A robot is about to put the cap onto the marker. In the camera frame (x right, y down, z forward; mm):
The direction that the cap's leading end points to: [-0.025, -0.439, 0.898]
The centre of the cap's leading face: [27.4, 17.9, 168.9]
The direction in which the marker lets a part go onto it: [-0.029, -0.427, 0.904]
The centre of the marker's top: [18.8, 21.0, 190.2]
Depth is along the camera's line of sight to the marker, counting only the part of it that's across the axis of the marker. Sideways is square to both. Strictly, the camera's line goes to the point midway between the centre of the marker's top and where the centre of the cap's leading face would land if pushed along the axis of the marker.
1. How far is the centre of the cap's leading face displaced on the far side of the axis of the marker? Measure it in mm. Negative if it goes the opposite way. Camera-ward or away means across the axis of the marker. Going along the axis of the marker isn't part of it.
-9.2
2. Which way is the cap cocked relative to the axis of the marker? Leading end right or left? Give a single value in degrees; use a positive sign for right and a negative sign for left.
0
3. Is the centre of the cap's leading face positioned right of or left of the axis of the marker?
right
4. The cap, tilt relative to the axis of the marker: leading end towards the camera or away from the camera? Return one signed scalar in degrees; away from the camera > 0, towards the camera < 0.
-1
